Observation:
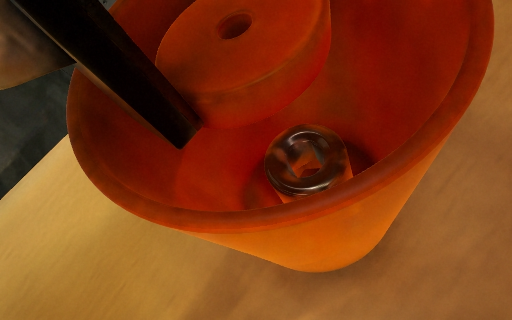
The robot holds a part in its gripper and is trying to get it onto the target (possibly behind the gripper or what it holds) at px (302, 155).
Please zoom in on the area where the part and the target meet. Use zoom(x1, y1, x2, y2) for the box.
zoom(140, 0, 430, 290)
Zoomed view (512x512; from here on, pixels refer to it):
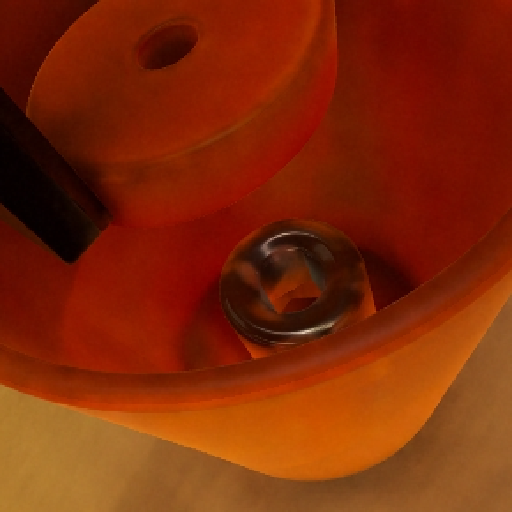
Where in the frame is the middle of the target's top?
[287, 274]
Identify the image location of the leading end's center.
[189, 107]
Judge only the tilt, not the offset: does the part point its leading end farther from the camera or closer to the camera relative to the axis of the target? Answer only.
Closer
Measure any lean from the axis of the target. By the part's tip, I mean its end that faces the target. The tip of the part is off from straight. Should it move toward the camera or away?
away
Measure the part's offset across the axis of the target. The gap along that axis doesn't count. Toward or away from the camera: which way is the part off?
Away from the camera
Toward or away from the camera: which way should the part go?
Toward the camera
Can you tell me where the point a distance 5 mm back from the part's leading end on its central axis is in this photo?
[173, 77]
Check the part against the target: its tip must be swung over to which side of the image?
Left
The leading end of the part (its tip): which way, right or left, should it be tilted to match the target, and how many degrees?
Left, 2°
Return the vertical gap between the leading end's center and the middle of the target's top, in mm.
42.4 mm
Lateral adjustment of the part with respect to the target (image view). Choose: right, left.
Right
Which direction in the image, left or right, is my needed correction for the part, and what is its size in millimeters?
Right, 3.8 mm
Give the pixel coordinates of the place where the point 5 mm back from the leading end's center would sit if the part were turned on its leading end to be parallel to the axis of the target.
[175, 77]
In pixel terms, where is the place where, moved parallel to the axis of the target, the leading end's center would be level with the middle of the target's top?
[263, 273]
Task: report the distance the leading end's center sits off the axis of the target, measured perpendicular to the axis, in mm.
4.4 mm
